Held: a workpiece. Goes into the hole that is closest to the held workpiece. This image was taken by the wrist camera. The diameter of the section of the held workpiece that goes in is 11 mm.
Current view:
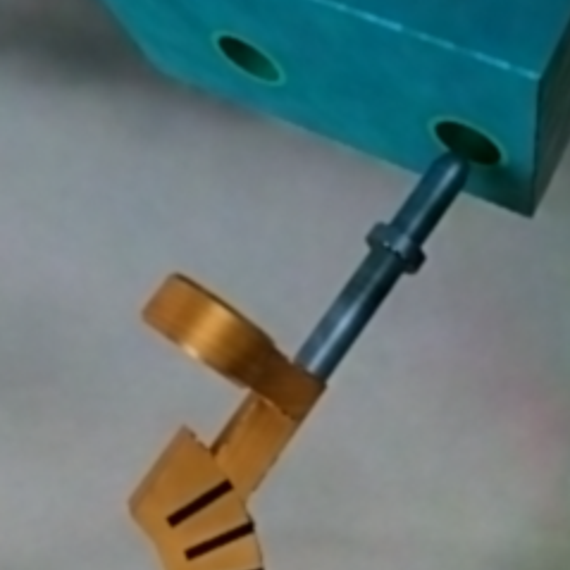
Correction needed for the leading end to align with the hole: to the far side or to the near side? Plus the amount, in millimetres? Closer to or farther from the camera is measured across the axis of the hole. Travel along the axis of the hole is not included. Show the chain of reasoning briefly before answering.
Leading end at (458, 159), hole at (467, 143)
Gap along the axis ≈ 3.4 mm
Pushed straight in, it lands at (467, 143)
Its miss has a component of 0.2 px to the far side
Scale that way ≈ 2.3 px/mm
Offset = 0.2 / 2.3 = 0.1 mm
Final answer: near side, 0.1 mm
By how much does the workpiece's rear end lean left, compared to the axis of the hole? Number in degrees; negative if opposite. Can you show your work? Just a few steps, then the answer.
Leading end at (458, 159)
50 mm back along its center line: (297, 387)
If it were straight, that would be at (332, 408)
The difference has a component of 40.8 px left
At about 5.86 px/mm, that's 40.8 / 5.86 = 7.0 mm
Its rear end leans asin(7.0 / 50) = 8° that way, so its leading end points right
Final answer: 8
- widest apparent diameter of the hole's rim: 73 px
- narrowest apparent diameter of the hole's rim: 30 px
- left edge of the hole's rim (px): (435, 126)
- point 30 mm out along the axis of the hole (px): (393, 289)
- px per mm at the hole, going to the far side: 2.3
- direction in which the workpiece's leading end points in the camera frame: [0.56, -0.81, 0.14]
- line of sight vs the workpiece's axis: 68°
